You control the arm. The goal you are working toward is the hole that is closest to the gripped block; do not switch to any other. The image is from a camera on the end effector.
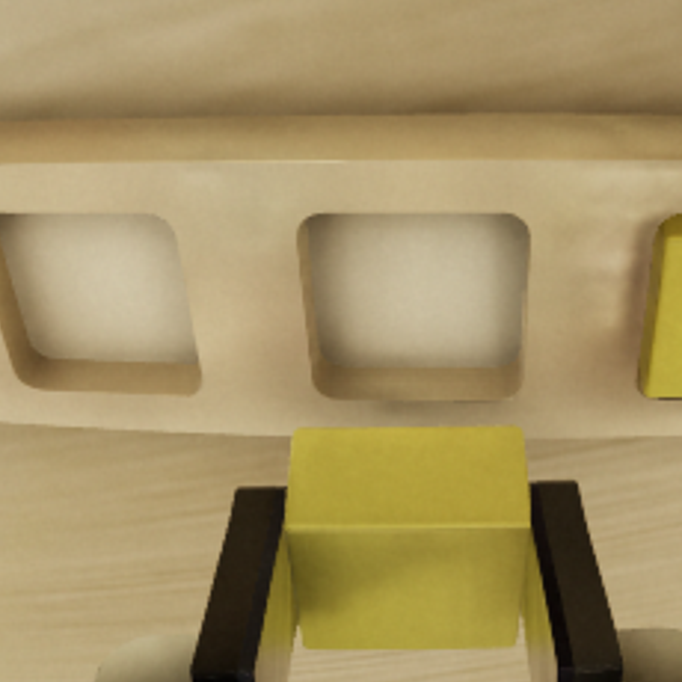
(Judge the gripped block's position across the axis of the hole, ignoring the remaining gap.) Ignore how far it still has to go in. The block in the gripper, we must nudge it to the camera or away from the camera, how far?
To the camera, 14.5 mm.

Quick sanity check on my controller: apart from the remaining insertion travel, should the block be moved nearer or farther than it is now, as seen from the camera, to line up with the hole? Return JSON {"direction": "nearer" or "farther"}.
{"direction": "nearer"}

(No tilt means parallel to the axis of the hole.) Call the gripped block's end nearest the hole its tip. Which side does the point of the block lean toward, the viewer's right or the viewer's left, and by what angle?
The viewer's left, 3°

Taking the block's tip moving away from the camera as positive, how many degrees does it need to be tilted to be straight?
3°

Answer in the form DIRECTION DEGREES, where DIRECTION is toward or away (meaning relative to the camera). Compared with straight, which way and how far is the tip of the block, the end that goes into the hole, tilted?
toward 3

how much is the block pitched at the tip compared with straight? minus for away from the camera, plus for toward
+3°

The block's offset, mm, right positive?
0.8 mm
